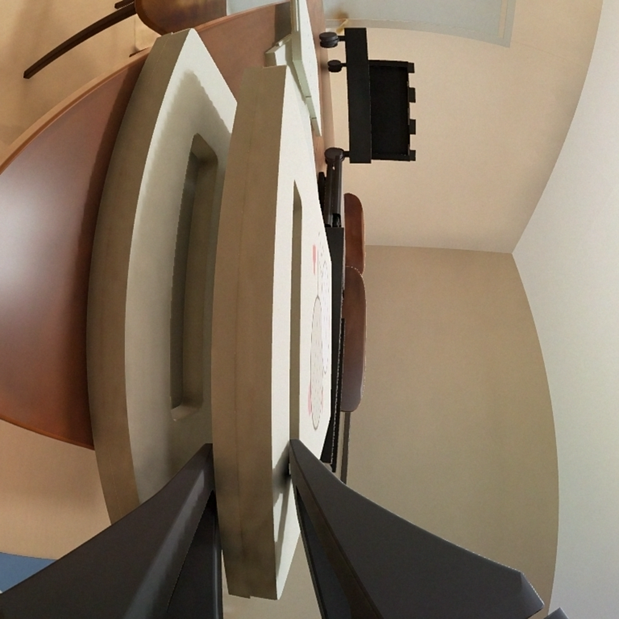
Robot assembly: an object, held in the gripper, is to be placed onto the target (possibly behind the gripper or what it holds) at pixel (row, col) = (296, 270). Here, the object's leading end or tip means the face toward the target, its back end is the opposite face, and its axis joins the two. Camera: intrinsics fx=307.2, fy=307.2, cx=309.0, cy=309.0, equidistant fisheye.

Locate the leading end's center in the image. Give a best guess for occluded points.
(297, 334)
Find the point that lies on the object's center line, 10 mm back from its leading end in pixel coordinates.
(312, 334)
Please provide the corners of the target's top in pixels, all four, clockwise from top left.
(193, 22), (305, 229), (299, 386), (152, 553)
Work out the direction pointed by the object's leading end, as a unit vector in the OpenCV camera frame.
[-0.99, 0.00, 0.12]
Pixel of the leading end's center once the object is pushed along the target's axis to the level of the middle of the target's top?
(272, 333)
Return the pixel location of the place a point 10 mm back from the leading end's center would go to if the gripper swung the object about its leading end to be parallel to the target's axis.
(312, 335)
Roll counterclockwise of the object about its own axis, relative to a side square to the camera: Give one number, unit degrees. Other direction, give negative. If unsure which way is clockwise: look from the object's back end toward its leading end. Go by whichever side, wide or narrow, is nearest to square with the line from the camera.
-2
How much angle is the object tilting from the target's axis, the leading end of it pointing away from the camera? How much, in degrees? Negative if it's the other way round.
-1
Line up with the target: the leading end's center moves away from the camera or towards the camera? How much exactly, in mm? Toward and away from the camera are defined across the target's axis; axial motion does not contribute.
Unclear from this view: probably between 18.0 mm towards and 7.0 mm towards. A closer look or another angle would help.
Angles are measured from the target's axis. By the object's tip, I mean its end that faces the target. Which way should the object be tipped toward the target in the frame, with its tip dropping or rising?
rising
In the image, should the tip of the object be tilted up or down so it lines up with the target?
up
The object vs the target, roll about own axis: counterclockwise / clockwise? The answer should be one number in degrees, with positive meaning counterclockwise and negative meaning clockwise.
-4
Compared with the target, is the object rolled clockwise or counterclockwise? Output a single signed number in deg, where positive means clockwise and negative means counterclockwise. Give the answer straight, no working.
4
